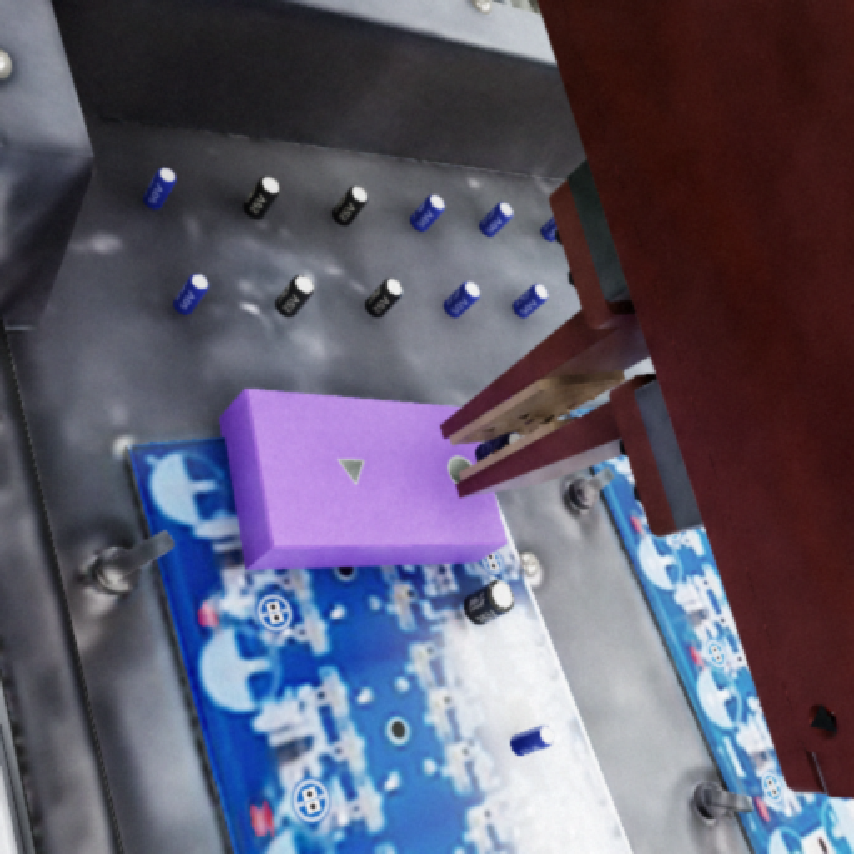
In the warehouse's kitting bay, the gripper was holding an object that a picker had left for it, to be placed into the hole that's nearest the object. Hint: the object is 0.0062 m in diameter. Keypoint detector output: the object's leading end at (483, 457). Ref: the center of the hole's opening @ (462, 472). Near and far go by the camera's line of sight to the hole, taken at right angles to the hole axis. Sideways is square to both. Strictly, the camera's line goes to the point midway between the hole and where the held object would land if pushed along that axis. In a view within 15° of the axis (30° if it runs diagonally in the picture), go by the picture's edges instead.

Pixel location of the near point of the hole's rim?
(453, 478)

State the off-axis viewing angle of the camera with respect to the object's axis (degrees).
49

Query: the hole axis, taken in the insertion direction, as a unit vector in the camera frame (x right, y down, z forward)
[-0.54, 0.44, 0.71]

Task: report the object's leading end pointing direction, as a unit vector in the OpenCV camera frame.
[-0.65, 0.32, 0.69]

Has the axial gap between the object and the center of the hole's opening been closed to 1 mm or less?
no

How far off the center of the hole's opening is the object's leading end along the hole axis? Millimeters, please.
8.7 mm

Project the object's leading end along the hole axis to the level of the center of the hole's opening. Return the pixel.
(462, 472)

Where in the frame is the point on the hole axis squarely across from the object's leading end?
(483, 456)

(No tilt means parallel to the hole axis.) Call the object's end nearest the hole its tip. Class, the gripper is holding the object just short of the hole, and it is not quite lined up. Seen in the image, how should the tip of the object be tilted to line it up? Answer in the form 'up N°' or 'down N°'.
down 9°

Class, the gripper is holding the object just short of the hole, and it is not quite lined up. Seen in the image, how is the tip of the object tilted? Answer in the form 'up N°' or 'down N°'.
up 9°

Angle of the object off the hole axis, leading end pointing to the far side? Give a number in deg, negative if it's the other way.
-2
